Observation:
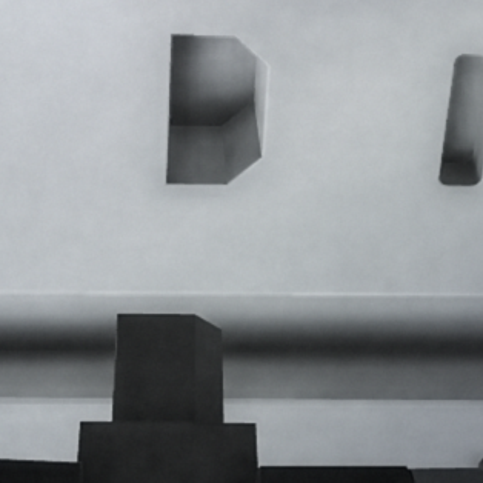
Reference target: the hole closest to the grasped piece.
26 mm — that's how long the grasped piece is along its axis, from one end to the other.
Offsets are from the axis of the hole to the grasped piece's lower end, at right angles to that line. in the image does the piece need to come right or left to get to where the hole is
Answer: right
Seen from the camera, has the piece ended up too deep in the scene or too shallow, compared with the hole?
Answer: Too deep
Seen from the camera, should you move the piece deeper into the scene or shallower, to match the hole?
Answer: Shallower
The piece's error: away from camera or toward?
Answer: Away from the camera.
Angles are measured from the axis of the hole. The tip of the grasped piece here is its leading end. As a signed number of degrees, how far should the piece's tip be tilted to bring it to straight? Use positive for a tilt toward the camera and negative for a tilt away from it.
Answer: -13°
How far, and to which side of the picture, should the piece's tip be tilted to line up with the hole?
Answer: 2° to the left
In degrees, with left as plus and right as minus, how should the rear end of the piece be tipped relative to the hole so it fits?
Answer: -2°
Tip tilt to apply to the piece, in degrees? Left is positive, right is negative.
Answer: +2°
